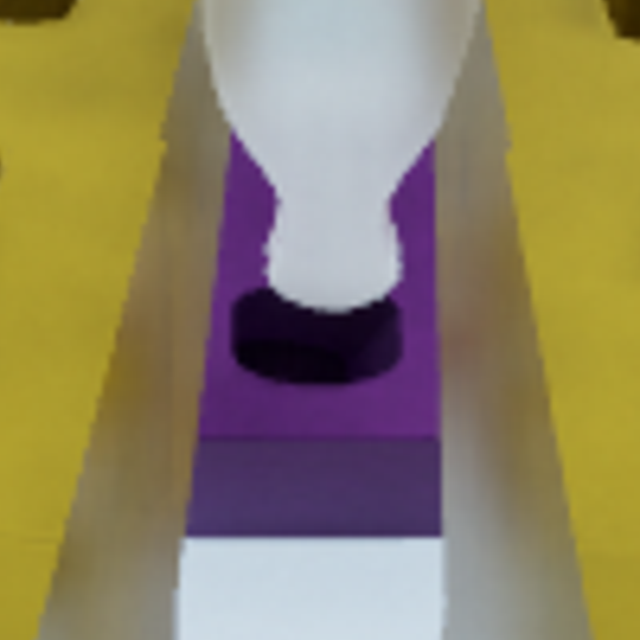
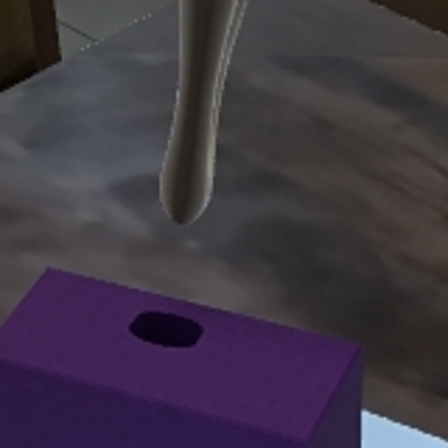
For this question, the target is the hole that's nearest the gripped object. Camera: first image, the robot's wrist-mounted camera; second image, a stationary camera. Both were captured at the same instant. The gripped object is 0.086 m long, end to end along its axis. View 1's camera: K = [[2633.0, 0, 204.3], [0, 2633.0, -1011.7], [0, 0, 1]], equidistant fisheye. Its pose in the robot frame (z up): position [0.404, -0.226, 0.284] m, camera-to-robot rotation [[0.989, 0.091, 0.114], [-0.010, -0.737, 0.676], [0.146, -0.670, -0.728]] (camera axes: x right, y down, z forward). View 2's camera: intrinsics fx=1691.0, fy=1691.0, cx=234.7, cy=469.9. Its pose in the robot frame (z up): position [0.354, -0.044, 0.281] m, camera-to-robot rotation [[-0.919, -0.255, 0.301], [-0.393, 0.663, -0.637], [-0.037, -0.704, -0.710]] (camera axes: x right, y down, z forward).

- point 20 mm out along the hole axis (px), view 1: x=392, y=240
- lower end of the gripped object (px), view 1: x=333, y=287
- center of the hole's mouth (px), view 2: x=166, y=329
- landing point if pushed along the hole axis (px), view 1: x=273, y=361
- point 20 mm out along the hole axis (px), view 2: x=155, y=202
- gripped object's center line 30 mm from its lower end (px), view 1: x=334, y=109
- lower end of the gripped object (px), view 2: x=181, y=217
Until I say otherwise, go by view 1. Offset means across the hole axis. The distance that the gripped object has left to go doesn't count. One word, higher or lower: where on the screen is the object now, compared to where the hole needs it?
lower
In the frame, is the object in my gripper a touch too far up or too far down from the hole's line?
down
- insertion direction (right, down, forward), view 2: [0.04, 0.70, 0.71]
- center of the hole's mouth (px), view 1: x=316, y=333
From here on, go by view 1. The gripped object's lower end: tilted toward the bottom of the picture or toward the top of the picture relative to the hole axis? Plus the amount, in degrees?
up, 1 deg
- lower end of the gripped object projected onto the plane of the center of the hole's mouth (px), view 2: x=189, y=325
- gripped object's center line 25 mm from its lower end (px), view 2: x=206, y=46
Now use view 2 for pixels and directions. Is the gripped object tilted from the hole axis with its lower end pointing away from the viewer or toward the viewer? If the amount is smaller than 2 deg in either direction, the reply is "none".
away
